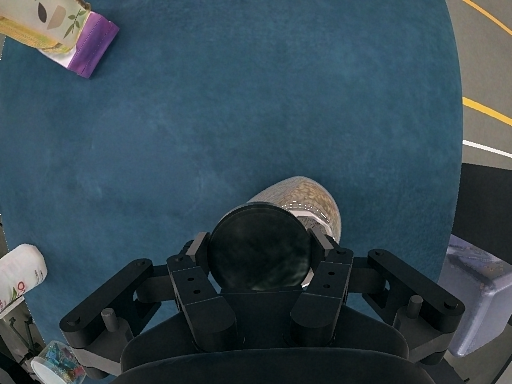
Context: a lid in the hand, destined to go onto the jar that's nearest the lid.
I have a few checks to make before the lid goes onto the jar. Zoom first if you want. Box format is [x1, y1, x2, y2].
[90, 84, 390, 384]
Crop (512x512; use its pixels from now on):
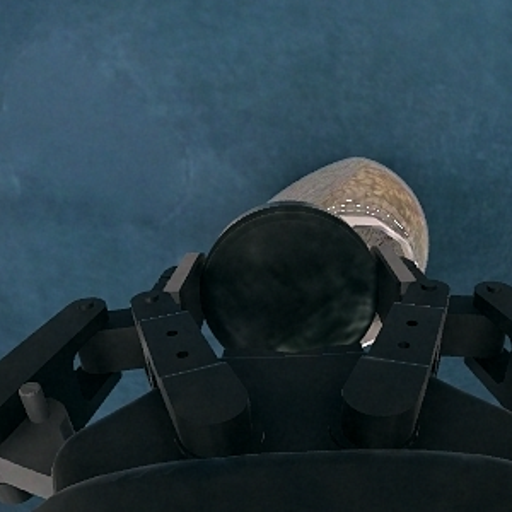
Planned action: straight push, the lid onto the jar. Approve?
No. Tilt the lid's rear end 6.5° away from the viewer, pivoting on its leading end. Shift the lid 23.3 mm to the right and 14.2 mm away from the viewer. Then slide it straight on.
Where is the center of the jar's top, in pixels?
(354, 290)
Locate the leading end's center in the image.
(289, 283)
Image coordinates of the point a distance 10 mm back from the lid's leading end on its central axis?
(289, 292)
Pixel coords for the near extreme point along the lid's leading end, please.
(263, 204)
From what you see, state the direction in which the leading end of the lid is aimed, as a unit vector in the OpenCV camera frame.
[-0.01, -0.08, 1.00]
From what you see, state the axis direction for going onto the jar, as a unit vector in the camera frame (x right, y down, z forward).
[-0.04, -0.18, 0.98]
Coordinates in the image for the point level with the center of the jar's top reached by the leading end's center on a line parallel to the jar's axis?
(288, 277)
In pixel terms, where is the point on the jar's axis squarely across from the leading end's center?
(357, 297)
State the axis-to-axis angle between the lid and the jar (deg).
6.5
